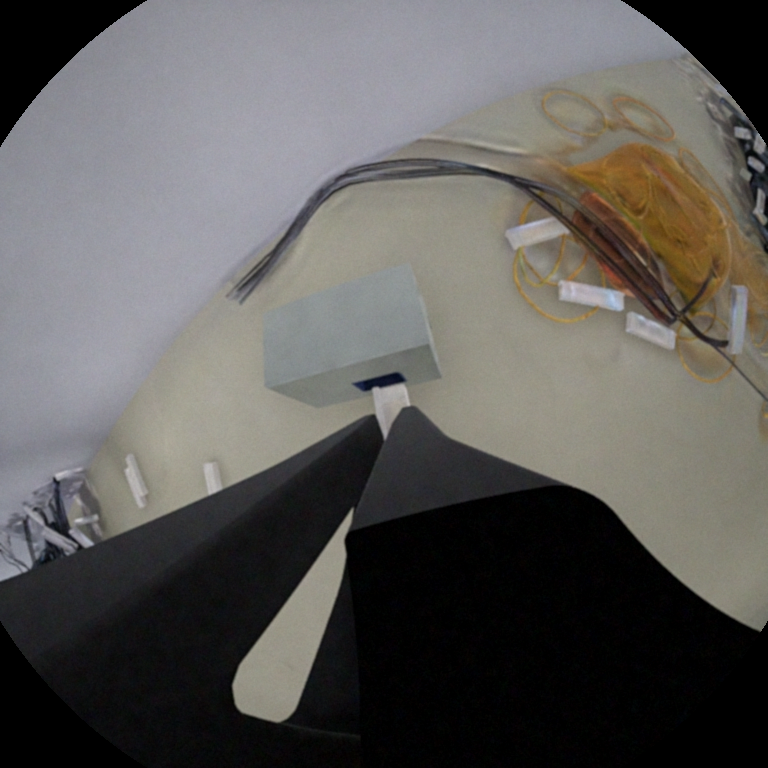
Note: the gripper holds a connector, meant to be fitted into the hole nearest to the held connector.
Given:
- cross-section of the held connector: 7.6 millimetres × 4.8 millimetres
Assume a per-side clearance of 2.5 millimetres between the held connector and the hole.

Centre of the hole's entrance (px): (380, 382)
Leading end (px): (389, 387)
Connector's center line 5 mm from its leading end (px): (393, 406)
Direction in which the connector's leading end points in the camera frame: [-0.17, -0.93, 0.32]
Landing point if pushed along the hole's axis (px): (385, 368)
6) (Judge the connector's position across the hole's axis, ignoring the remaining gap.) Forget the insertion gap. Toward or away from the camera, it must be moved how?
Away from the camera
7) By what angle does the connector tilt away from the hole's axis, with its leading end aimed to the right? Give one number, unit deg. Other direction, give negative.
0
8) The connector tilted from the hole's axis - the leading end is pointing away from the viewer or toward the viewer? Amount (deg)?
Away, 1 deg
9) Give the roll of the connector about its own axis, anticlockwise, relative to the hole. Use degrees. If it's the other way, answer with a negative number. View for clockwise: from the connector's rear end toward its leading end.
-3
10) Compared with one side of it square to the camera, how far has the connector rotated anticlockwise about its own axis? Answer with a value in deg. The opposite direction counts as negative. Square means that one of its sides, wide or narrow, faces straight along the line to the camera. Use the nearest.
9
